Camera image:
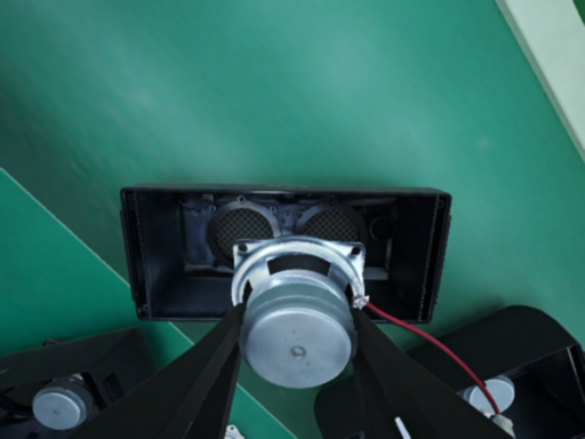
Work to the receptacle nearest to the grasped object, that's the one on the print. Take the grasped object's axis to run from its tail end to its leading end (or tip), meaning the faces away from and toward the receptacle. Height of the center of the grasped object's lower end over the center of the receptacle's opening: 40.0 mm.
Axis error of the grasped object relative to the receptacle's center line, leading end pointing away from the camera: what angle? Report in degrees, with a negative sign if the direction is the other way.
-8
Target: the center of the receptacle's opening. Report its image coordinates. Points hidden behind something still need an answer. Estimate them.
[286, 260]
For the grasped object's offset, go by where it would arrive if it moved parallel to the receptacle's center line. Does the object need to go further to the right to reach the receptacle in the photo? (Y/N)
N
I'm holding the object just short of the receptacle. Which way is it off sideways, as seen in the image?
Right.
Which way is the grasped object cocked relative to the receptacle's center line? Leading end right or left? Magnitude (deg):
2° right
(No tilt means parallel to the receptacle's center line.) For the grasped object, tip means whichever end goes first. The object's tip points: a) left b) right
b
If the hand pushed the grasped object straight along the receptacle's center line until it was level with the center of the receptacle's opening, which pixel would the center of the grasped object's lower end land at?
[295, 262]
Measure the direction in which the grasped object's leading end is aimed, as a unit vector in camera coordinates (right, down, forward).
[0.02, -0.34, 0.94]
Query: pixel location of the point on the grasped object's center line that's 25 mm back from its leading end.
[297, 330]
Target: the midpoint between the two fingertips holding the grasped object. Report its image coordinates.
[297, 315]
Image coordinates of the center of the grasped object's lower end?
[297, 292]
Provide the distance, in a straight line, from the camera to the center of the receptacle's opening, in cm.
16.2 cm
